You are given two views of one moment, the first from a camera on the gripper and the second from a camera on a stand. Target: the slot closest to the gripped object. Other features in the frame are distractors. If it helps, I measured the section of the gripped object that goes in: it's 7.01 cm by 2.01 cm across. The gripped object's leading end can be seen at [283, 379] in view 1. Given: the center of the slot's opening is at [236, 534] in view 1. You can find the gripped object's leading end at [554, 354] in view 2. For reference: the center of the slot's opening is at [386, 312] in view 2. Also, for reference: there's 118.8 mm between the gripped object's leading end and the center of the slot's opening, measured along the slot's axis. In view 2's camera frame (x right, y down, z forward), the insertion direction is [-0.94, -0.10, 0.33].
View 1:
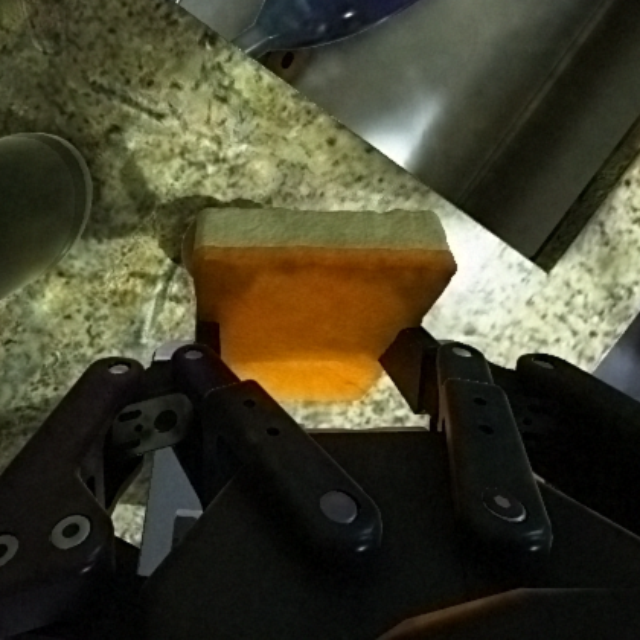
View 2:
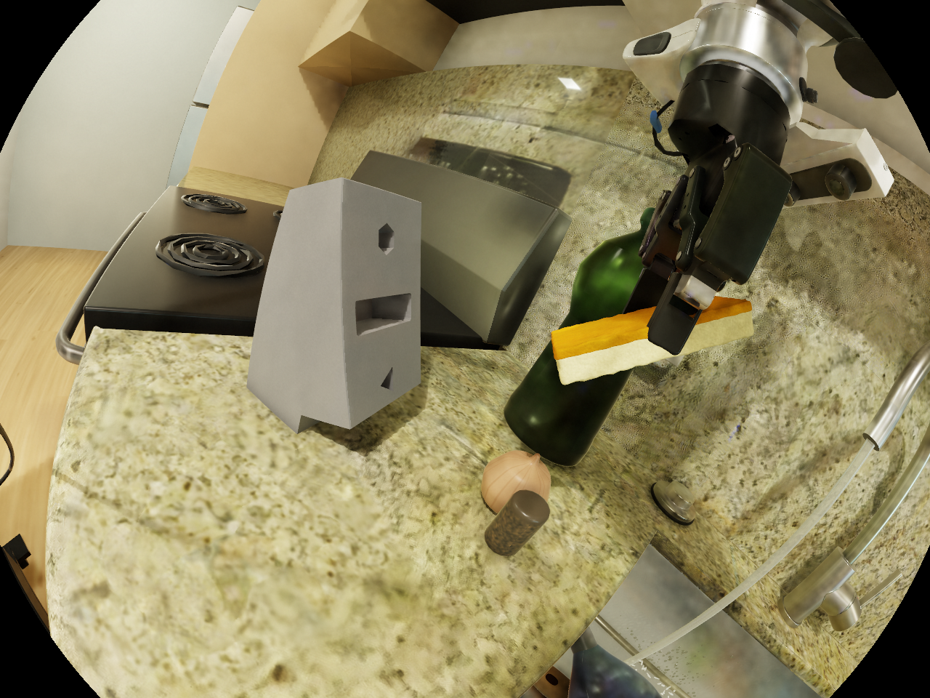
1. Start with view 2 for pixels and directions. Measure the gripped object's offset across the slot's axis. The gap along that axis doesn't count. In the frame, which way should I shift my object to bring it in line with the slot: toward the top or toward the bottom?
top

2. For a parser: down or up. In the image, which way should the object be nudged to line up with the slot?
up

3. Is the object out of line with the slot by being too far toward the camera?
Yes

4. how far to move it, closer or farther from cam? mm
farther, 2.2 mm

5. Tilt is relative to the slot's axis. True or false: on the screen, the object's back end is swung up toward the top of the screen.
True

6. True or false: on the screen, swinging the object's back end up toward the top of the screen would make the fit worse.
True

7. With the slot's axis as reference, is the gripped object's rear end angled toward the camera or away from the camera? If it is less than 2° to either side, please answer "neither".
Away

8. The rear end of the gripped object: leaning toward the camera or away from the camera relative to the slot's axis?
Away
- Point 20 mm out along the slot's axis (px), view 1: [241, 518]
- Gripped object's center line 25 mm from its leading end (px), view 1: [289, 359]
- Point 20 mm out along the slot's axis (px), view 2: [411, 313]
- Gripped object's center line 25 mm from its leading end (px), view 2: [594, 344]
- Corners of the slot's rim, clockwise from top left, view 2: [355, 301], [411, 292], [411, 320], [356, 337]
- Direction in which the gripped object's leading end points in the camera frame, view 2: [-0.93, 0.23, 0.27]
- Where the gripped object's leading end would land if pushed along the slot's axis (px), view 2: [383, 336]
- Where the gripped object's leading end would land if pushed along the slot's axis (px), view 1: [245, 502]
